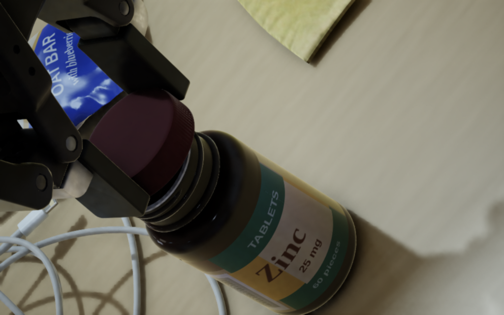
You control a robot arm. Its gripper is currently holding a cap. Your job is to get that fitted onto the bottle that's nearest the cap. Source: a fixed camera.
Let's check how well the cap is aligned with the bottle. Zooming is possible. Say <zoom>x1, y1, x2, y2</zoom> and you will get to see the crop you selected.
<zoom>70, 30, 280, 240</zoom>
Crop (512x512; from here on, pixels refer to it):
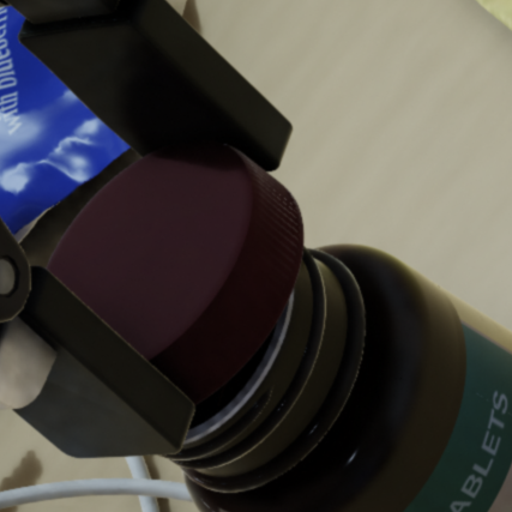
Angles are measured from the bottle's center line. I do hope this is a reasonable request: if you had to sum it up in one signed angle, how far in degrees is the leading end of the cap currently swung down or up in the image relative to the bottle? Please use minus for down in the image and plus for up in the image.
-7.1°
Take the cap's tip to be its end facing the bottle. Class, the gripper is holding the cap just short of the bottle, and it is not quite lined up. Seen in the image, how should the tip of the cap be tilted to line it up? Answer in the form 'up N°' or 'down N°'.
up 7.1°
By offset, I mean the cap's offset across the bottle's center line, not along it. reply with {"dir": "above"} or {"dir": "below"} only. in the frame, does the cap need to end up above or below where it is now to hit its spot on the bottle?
{"dir": "below"}
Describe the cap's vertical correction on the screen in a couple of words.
Move it down
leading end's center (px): (189, 299)
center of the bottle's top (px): (198, 330)
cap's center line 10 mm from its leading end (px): (143, 261)
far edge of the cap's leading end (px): (118, 258)
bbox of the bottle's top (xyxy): [108, 216, 291, 444]
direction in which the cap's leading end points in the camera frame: [0.60, 0.52, 0.60]
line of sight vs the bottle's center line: 52.7°
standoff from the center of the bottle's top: 4.3 mm
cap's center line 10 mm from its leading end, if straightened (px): (140, 269)
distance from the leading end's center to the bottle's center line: 3.1 mm
